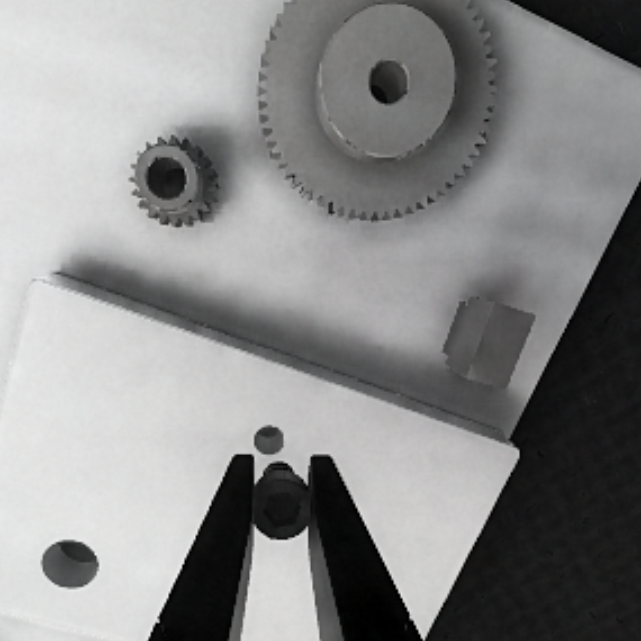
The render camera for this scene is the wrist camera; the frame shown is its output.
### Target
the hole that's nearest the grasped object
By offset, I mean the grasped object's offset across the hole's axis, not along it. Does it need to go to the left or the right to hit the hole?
left
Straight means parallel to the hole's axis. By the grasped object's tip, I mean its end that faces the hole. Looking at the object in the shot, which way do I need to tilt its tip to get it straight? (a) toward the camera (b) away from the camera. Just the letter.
a
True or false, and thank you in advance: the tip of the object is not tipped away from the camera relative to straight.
False
